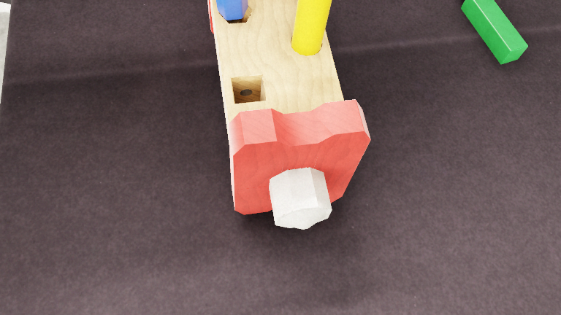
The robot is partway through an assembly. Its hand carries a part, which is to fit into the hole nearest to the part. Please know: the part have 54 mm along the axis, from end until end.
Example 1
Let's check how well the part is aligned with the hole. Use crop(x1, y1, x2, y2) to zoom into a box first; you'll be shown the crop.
crop(200, 0, 300, 100)
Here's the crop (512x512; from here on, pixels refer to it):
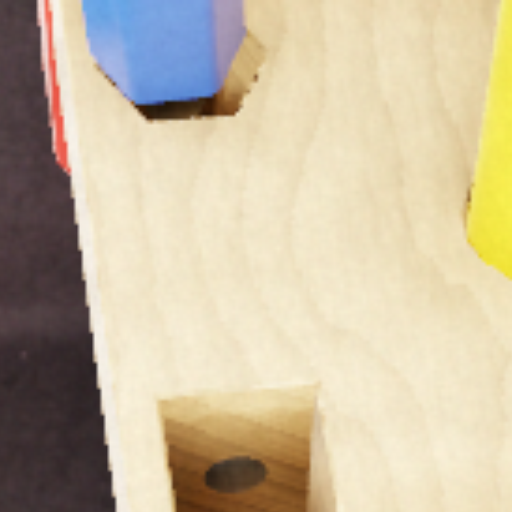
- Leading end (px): (166, 41)
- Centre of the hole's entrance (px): (181, 60)
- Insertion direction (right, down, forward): [-0.07, 0.44, 0.89]
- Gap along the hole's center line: 2 mm
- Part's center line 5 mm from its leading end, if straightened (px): (166, 6)
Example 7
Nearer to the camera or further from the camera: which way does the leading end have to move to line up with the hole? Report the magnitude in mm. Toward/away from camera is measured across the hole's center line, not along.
0 mm
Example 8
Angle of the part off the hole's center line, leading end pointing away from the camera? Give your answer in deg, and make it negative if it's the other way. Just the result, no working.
11
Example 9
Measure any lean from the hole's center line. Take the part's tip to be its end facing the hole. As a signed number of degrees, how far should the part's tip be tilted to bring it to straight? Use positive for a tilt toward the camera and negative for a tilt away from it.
+11°
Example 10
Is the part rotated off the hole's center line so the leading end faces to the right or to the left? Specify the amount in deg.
Right, 2°
